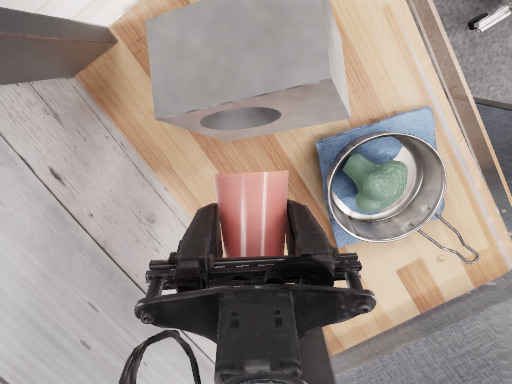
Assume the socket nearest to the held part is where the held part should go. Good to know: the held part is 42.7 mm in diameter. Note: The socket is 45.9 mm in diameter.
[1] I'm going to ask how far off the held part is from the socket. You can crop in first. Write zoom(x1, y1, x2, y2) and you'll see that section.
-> zoom(110, 20, 360, 270)
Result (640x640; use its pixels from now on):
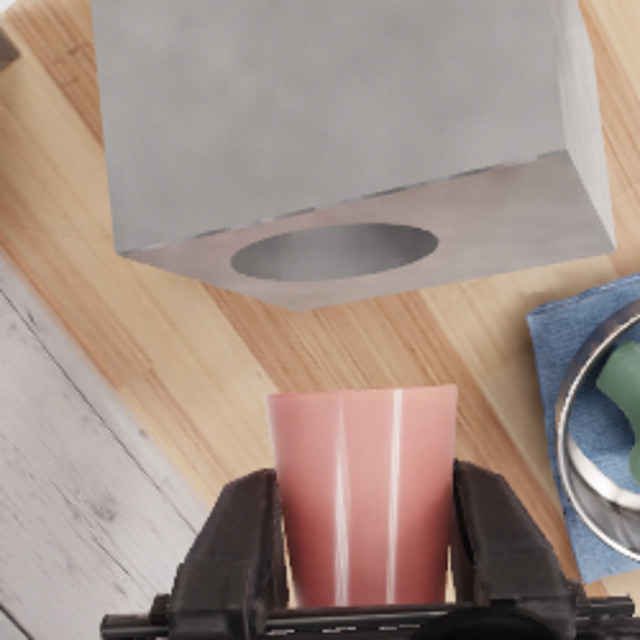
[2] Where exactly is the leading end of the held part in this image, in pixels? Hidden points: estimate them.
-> (360, 389)
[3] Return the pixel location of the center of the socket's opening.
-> (335, 255)
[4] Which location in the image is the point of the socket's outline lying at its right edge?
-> (438, 244)
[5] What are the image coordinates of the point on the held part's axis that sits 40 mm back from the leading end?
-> (369, 568)
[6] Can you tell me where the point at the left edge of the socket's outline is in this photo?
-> (231, 266)
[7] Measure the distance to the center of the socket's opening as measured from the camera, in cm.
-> 19.8 cm
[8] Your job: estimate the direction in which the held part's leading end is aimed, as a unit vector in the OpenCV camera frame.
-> [-0.05, -1.00, -0.05]
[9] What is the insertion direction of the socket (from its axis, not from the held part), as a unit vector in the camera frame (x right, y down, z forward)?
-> [-0.11, -0.99, 0.04]
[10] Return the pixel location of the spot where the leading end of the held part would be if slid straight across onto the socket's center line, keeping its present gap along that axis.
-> (349, 389)
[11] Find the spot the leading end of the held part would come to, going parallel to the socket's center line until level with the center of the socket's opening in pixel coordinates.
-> (346, 257)
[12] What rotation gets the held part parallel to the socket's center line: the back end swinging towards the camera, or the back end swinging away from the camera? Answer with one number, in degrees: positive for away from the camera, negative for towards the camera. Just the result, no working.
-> -5
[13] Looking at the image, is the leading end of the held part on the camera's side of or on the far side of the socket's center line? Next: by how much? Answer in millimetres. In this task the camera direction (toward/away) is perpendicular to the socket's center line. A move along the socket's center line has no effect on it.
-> far side, 3.1 mm
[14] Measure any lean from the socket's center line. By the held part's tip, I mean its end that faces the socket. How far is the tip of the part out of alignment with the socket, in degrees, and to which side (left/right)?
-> 3 degrees, right
